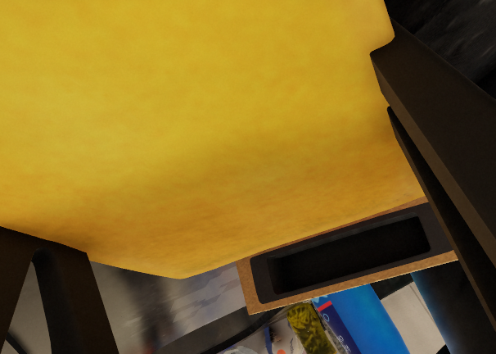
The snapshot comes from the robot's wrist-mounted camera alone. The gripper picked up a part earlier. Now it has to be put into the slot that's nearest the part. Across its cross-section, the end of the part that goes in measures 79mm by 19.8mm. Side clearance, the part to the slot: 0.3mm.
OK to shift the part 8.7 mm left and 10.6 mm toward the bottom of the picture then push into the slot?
Not yet. Swing the part's back end 3° right and 9° toward the bottom of the picture, pivoting on its leading end. Then make that move, and slide it straight in.
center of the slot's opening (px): (341, 254)
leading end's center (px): (289, 210)
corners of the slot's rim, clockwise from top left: (264, 257), (415, 209), (432, 252), (275, 295)
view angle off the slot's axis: 12°
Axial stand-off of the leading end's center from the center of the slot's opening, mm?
Hard to tell from nearly end-on: about 91 to 115 mm. A look from the side would settle it.
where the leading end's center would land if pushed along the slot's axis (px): (358, 232)
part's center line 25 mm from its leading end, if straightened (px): (255, 199)
